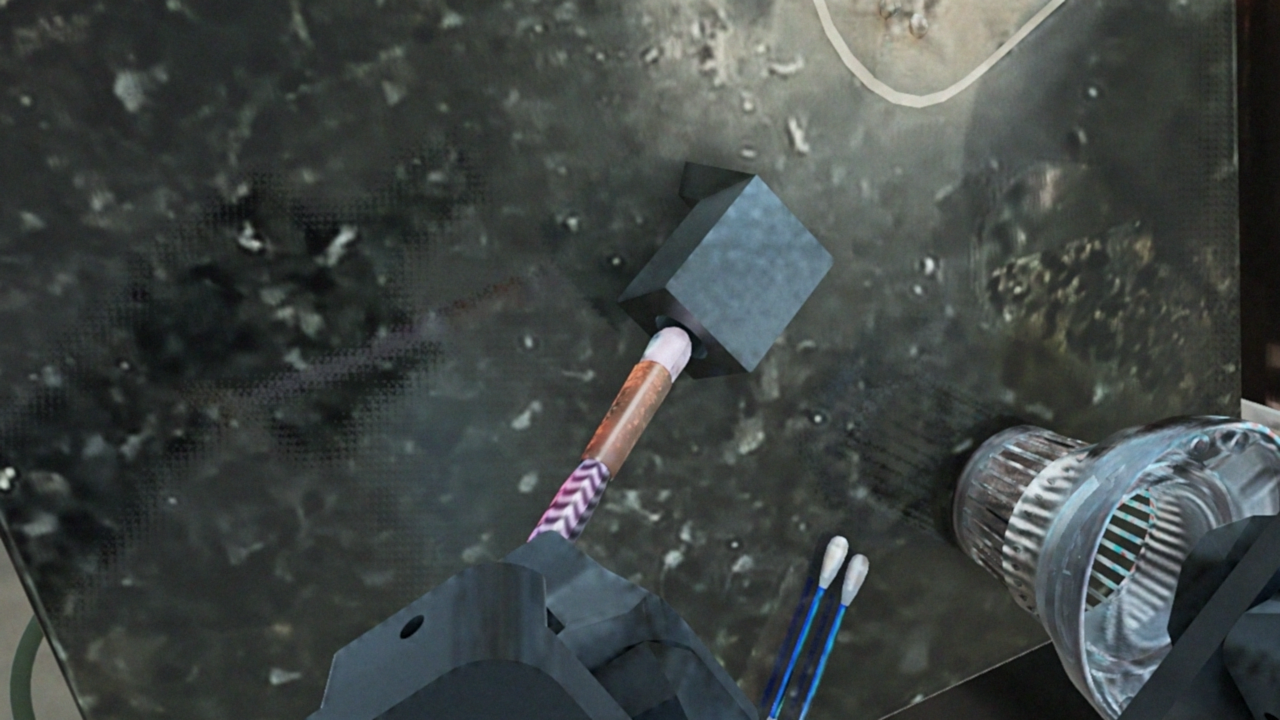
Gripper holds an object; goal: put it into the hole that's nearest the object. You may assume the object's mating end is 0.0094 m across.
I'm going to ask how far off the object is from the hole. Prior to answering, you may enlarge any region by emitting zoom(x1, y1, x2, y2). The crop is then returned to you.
zoom(550, 280, 740, 470)
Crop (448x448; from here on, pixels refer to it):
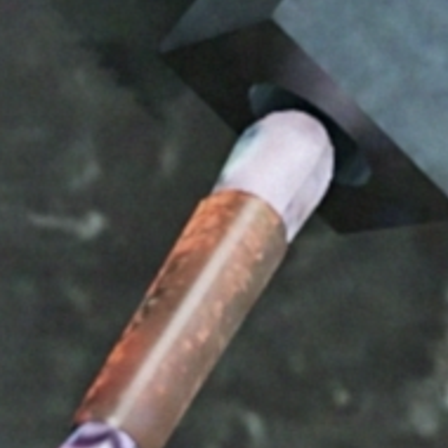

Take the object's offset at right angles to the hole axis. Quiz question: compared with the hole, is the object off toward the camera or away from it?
Toward it

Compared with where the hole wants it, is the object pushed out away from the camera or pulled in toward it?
Pulled in

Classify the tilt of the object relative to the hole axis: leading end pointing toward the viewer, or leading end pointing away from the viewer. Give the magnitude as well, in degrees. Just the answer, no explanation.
25.0° away

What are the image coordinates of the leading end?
(305, 127)

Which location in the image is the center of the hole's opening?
(309, 135)

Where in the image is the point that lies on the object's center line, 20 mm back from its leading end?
(227, 254)

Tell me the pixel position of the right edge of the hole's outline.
(367, 181)

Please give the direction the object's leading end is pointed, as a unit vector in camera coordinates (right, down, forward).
[0.39, -0.60, 0.70]

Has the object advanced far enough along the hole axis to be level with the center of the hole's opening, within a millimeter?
yes
